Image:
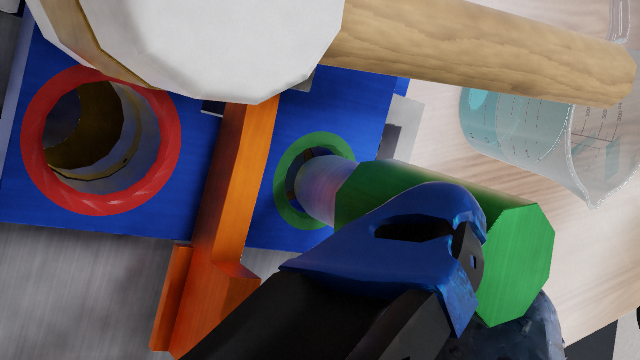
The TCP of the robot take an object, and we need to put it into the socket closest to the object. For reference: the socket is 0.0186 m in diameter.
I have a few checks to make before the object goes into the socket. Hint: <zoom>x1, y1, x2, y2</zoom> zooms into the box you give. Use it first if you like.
<zoom>200, 80, 380, 260</zoom>
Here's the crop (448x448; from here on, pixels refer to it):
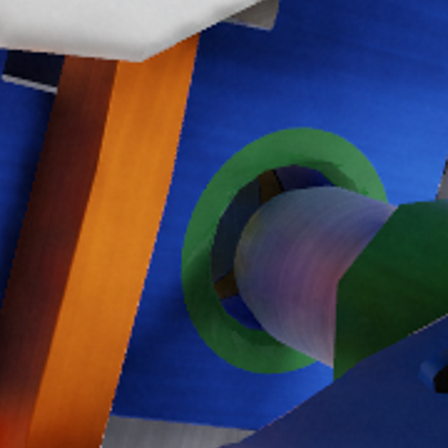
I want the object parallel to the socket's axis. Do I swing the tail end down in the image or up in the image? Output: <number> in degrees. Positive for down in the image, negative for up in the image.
-0.3
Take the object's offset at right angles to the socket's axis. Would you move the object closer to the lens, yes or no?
No
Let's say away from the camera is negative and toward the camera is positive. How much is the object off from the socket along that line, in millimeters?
+1.6 mm
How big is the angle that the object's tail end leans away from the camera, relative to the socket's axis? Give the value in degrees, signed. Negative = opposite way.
-0.6
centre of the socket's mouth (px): (290,252)
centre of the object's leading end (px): (291,256)
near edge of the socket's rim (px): (219,223)
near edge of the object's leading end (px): (236,234)
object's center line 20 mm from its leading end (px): (407,305)
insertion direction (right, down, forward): [-0.56, -0.22, 0.80]
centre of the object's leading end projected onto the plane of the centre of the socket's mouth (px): (278,251)
